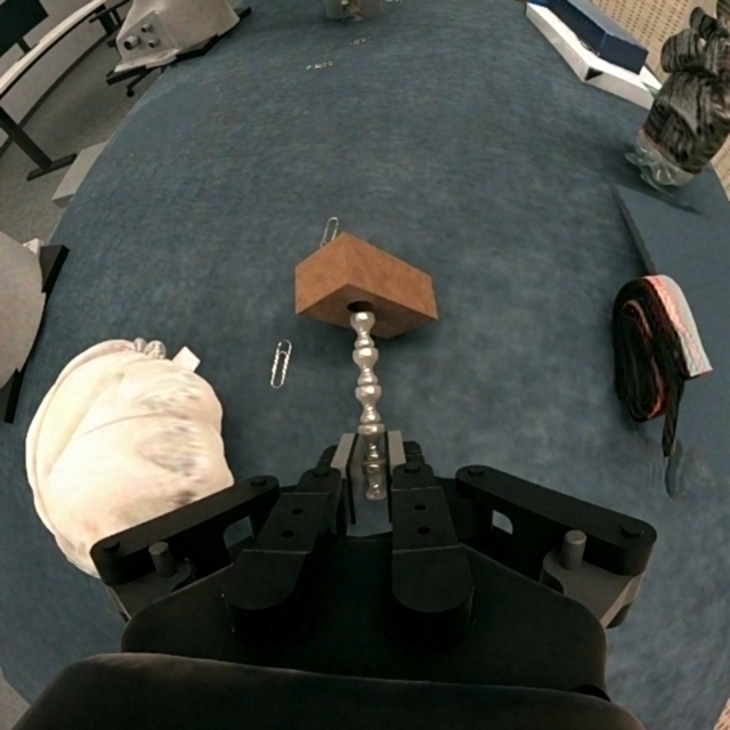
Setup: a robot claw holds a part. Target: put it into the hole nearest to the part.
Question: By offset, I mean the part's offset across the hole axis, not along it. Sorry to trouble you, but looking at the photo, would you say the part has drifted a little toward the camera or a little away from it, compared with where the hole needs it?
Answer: away
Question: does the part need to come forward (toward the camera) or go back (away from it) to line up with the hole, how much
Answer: forward, 3.9 mm
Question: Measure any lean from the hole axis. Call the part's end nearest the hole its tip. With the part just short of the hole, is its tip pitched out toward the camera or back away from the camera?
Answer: Out toward the camera
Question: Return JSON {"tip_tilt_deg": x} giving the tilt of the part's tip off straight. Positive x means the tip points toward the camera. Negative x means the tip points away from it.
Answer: {"tip_tilt_deg": 5}
